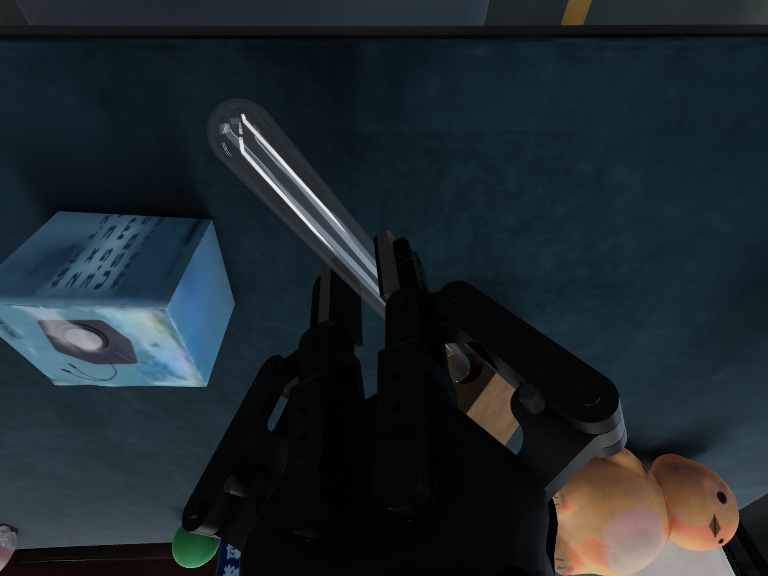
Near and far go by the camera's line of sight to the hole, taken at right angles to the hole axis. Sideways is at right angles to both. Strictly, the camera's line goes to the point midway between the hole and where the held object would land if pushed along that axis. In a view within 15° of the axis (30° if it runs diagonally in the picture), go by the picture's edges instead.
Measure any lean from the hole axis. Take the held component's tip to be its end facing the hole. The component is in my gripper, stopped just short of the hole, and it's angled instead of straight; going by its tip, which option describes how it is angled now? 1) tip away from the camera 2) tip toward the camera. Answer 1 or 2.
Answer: 1
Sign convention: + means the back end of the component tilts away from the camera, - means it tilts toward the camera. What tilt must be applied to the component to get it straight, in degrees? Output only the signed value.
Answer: +10
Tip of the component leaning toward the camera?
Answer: No
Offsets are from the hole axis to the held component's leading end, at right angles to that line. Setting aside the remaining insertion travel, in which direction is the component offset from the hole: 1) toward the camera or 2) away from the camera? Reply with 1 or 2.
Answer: 1
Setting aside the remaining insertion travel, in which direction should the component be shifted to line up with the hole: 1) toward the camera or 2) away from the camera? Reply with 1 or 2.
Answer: 2
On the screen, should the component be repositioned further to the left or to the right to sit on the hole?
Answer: It should be repositioned further to the right.
